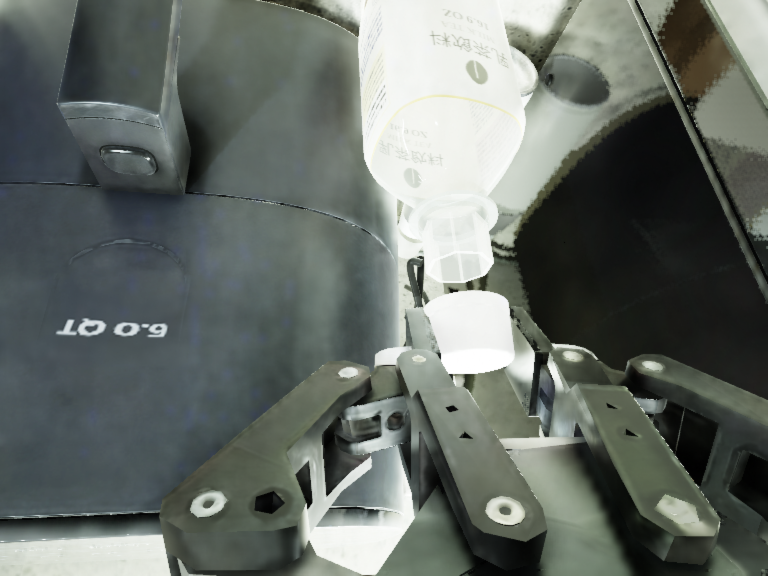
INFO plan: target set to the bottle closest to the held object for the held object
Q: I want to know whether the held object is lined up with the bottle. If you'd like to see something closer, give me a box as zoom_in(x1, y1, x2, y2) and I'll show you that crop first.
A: zoom_in(370, 220, 530, 380)
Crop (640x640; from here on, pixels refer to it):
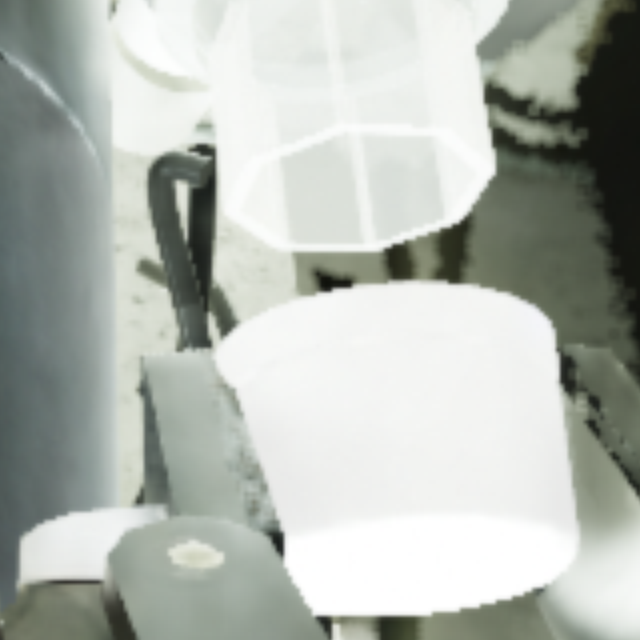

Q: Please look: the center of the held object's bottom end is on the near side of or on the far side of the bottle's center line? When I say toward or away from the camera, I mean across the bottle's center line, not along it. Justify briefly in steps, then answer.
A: Leading end at x=381, y=352, bottle at x=357, y=192
Gap along the axis ≈ 13.8 mm
Pushed straight on, it lands at x=362, y=213
Its miss has a component of 21.6 px to the far side
Scale that way ≈ 5.33 px/mm
Offset = 21.6 / 5.33 = 4.1 mm
So: far side

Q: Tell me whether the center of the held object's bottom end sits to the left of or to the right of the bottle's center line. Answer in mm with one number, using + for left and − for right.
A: -0.1
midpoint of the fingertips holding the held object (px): x=367, y=453
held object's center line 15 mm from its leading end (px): x=398, y=518
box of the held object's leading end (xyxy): [212, 281, 552, 413]
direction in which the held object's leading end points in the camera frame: [-0.02, -0.90, 0.43]
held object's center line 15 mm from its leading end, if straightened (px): x=403, y=516
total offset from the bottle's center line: 4.1 mm
